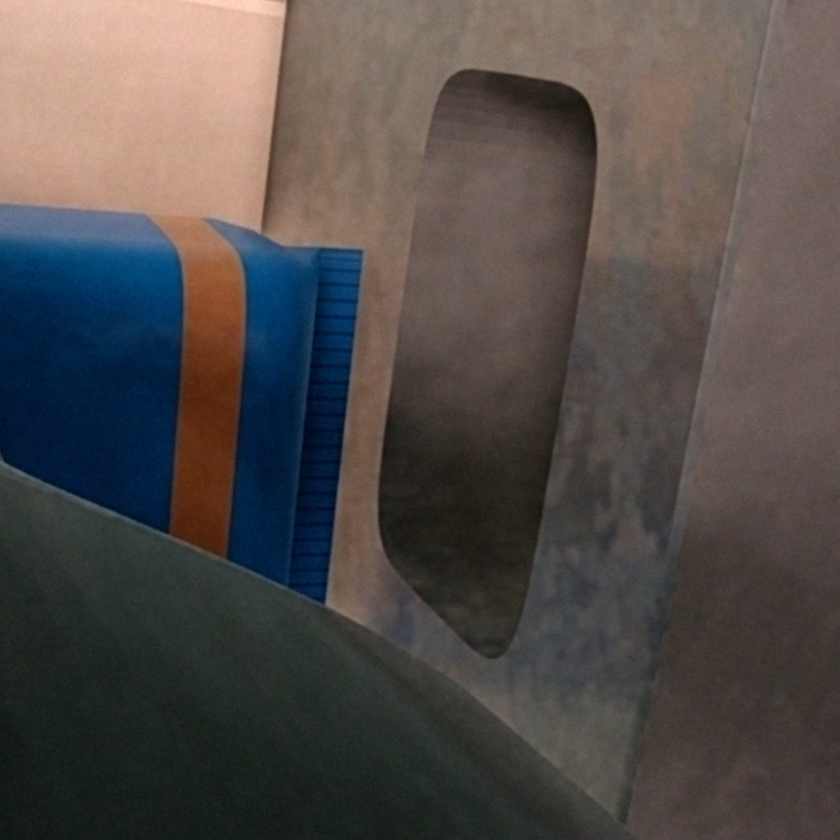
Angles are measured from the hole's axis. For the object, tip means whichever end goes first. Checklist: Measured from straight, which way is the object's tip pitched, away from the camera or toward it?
The tip is pitched 3° toward the camera.
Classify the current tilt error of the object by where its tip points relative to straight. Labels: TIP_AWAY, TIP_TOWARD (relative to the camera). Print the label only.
TIP_TOWARD
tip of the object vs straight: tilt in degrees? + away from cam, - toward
-3°
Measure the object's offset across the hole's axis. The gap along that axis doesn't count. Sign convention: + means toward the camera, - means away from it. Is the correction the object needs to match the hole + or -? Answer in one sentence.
The correction is +.
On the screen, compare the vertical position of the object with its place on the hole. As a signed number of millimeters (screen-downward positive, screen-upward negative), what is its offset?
+12 mm
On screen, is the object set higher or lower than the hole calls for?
lower
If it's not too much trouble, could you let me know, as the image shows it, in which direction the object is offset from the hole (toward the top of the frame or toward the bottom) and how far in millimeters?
Toward the bottom of the frame, 12 mm
